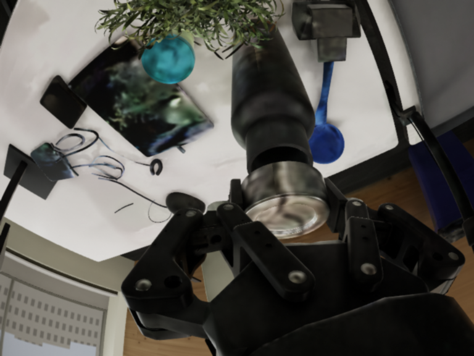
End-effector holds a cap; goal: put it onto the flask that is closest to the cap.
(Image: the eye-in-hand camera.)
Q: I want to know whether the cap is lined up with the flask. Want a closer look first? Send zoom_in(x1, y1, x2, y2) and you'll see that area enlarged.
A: zoom_in(210, 90, 350, 230)
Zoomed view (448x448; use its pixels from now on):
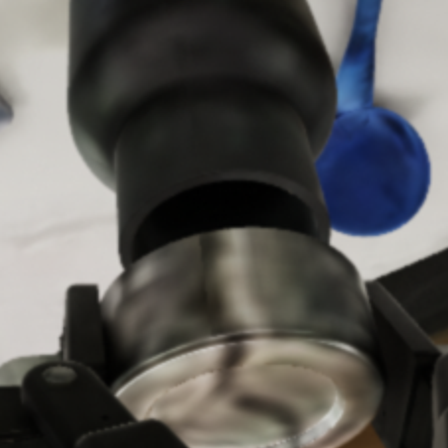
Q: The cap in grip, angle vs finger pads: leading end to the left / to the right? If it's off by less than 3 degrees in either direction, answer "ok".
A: ok
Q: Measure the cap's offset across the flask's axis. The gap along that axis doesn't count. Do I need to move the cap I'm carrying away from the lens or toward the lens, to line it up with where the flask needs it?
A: I need to move it away from the lens.
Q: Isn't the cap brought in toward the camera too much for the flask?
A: Yes
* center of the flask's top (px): (225, 248)
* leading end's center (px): (231, 318)
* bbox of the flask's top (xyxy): [118, 170, 331, 311]
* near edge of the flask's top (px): (214, 171)
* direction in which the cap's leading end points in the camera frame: [-0.01, -0.78, 0.62]
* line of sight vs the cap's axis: 55 degrees
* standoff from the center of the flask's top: 20.3 mm
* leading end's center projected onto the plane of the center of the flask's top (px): (220, 242)
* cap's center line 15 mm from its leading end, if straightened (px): (240, 381)
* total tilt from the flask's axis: 1 degree
